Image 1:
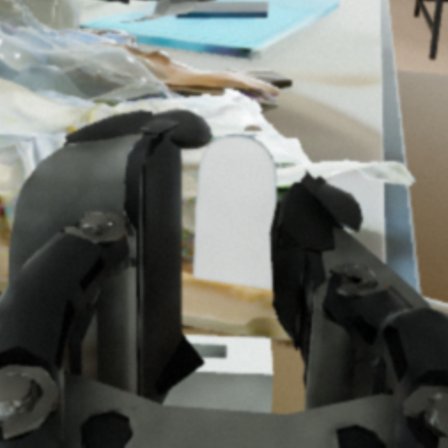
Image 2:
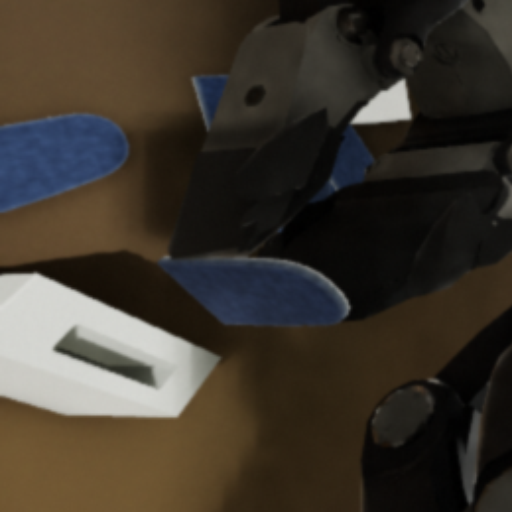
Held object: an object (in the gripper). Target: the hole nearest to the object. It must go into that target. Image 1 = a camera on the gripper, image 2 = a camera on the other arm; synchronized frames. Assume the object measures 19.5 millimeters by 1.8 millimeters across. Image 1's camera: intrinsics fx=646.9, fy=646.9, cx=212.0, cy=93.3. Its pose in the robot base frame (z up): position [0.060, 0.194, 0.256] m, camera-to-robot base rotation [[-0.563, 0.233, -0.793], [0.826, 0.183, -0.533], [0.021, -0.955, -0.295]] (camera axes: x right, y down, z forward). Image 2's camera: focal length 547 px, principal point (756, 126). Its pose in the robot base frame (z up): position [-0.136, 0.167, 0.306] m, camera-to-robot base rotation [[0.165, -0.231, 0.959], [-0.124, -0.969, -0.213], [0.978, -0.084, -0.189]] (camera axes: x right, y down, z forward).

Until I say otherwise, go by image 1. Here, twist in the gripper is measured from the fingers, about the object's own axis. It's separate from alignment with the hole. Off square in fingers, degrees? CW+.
+11.6°
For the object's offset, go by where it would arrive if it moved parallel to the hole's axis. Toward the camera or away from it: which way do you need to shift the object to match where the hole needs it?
Away
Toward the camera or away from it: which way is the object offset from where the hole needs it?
Toward
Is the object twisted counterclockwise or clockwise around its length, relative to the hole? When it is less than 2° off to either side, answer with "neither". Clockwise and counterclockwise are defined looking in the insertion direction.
clockwise
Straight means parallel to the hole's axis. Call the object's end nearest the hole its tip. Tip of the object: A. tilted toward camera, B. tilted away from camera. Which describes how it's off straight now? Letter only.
A
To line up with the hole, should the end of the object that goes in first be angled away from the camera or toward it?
away
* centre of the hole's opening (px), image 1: (183, 350)
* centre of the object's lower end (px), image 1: (233, 282)
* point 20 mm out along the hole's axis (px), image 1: (183, 284)
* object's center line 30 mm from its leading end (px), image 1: (237, 164)
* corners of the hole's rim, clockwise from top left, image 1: (140, 341), (227, 344), (227, 358), (137, 355)
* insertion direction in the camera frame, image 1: [-0.02, 0.96, 0.30]
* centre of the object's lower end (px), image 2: (194, 291)
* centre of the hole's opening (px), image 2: (119, 358)
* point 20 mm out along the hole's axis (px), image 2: (190, 358)
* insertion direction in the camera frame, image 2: [-0.98, 0.08, 0.19]
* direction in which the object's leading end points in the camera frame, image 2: [-0.97, 0.05, 0.22]
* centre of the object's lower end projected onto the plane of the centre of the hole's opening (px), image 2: (98, 294)
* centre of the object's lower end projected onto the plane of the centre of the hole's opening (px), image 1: (230, 375)
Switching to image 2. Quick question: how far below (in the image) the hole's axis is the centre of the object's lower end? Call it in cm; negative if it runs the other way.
-1.33
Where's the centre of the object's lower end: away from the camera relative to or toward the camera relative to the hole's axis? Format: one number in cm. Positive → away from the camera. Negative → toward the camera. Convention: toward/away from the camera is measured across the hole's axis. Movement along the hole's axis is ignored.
-0.74
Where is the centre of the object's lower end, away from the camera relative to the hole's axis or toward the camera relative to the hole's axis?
toward
